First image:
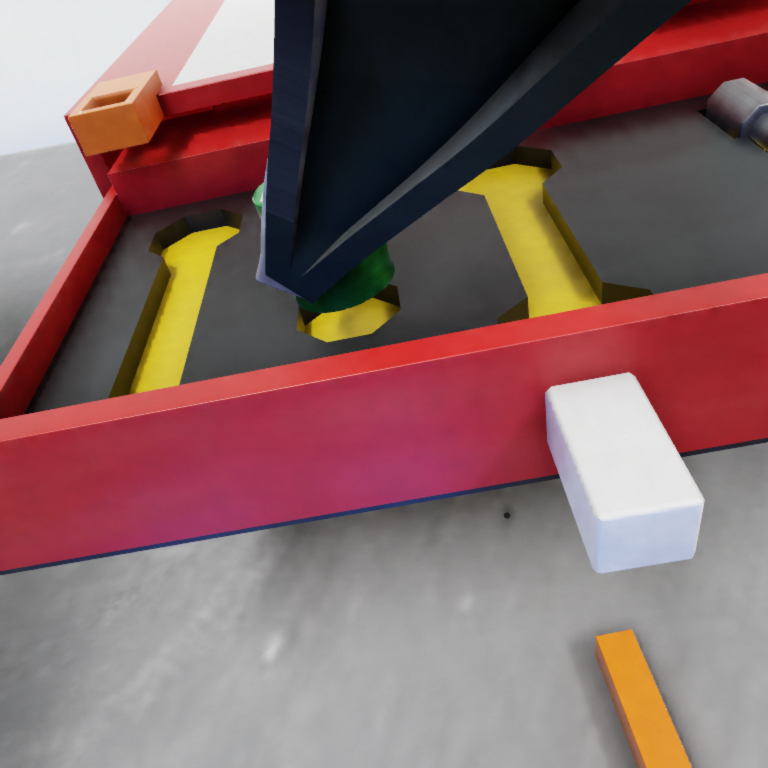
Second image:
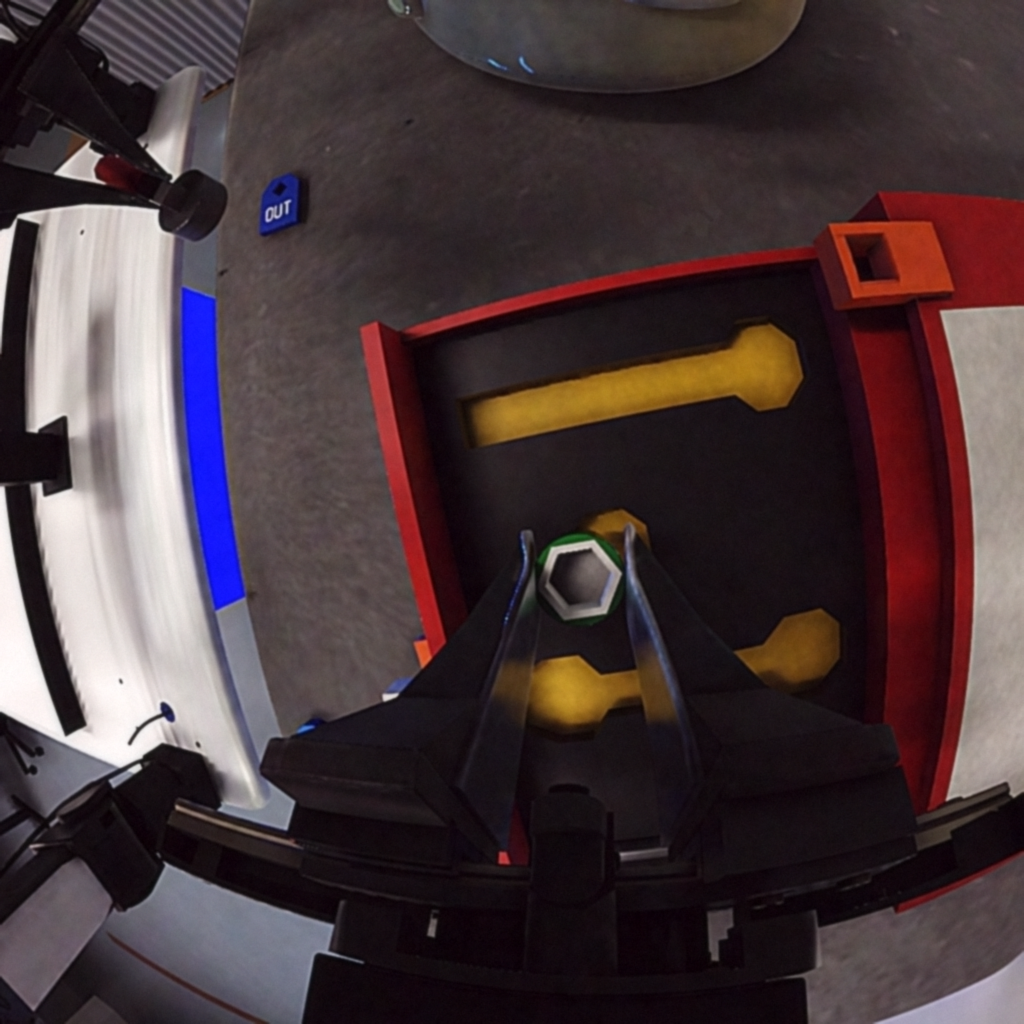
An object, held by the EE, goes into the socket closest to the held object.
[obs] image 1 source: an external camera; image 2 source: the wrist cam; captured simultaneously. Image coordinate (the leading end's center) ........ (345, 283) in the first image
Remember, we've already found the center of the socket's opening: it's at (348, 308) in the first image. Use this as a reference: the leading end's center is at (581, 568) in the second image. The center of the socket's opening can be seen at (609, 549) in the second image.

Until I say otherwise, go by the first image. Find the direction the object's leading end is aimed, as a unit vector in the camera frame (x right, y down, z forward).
[0.29, 0.76, 0.58]

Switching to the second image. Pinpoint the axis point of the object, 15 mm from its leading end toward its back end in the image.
(580, 575)

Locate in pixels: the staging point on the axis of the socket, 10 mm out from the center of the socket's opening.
(609, 556)

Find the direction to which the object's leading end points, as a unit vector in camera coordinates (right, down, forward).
[0.16, -0.01, 0.99]

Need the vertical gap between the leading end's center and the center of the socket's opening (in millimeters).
11.3

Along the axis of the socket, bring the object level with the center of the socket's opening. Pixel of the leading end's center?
(583, 560)

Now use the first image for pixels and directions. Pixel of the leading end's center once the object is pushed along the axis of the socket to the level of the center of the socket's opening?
(356, 326)

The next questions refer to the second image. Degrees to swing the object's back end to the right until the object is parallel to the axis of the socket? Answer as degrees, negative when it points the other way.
-1

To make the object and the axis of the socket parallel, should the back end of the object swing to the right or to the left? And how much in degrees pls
1° left

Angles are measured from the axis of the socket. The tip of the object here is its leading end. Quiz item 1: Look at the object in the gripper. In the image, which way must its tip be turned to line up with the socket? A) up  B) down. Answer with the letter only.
A

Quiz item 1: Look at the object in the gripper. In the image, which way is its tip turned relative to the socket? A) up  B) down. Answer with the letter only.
B

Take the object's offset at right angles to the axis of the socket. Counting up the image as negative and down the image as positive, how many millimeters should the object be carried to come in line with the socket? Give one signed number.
-3.5 mm

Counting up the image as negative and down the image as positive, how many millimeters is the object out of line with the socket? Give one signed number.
+3.5 mm

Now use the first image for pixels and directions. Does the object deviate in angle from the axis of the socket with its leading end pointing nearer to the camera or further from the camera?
nearer

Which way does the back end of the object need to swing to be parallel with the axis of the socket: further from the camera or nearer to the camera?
nearer
